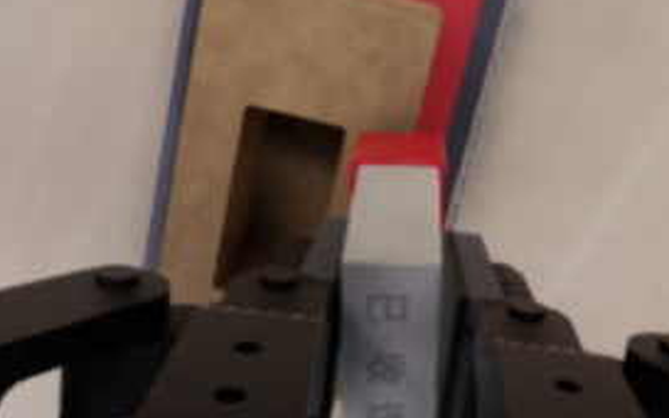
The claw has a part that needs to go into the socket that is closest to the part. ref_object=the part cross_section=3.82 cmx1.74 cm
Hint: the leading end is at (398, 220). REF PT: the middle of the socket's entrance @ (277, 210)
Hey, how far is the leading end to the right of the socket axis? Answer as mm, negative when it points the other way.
25.5
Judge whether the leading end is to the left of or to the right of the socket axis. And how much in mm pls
right, 25.5 mm
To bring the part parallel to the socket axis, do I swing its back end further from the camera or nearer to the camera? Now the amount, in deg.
nearer, 1°
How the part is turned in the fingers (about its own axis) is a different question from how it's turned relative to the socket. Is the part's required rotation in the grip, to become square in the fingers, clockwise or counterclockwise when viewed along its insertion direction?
Clockwise
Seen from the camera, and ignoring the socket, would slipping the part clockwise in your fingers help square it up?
Yes
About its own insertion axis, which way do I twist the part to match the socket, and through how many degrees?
Clockwise, through 12 degrees.
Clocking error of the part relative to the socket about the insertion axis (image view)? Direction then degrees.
CCW 12 deg
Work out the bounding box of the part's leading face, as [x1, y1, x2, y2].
[357, 131, 443, 303]
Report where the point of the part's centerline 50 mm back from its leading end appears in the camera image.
(392, 324)
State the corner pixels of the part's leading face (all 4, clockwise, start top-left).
(358, 131), (443, 133), (436, 303), (357, 301)
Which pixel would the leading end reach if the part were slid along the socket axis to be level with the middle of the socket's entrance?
(399, 216)
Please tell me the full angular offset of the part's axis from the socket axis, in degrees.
1°
